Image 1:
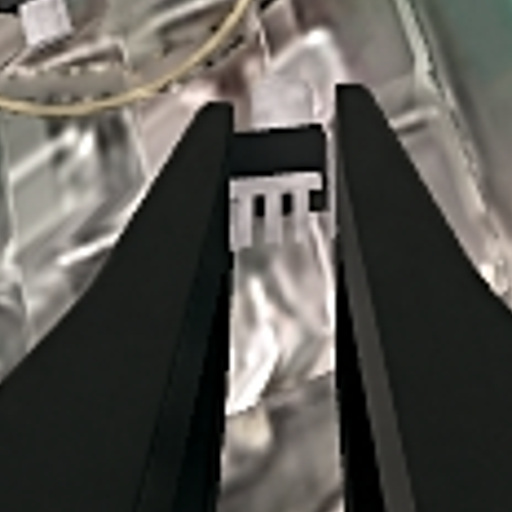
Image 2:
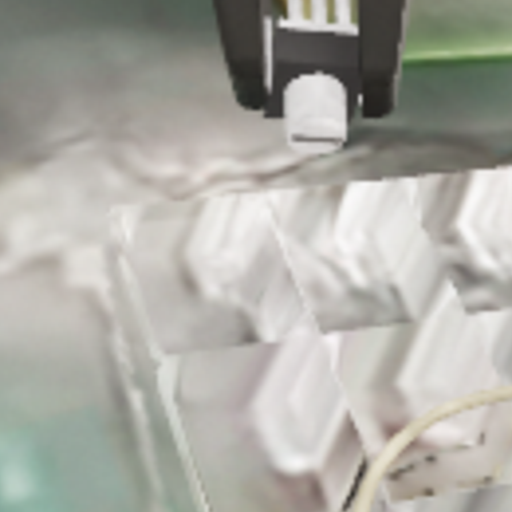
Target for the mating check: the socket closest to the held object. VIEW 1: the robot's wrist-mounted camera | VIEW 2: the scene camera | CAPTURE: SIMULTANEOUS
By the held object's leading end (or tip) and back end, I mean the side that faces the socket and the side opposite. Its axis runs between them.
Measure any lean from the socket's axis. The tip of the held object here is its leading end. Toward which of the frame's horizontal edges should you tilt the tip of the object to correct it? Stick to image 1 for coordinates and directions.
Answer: Toward the top edge
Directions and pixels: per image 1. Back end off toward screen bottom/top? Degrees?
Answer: Toward screen top, 12.7°
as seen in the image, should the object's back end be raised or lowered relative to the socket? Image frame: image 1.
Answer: it should be lowered.
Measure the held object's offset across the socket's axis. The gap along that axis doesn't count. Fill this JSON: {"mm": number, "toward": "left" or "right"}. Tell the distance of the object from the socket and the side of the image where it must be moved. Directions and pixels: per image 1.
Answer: {"mm": 6, "toward": "right"}
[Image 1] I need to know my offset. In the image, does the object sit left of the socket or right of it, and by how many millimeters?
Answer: Left of it, 6 mm
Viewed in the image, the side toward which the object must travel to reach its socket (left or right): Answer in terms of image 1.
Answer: Right
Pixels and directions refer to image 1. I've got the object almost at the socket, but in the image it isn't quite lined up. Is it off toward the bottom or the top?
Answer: bottom
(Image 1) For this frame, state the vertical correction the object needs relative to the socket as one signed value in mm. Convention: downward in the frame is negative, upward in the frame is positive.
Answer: +1 mm
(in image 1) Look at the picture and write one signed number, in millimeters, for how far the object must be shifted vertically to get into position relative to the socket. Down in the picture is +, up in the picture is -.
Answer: -1 mm
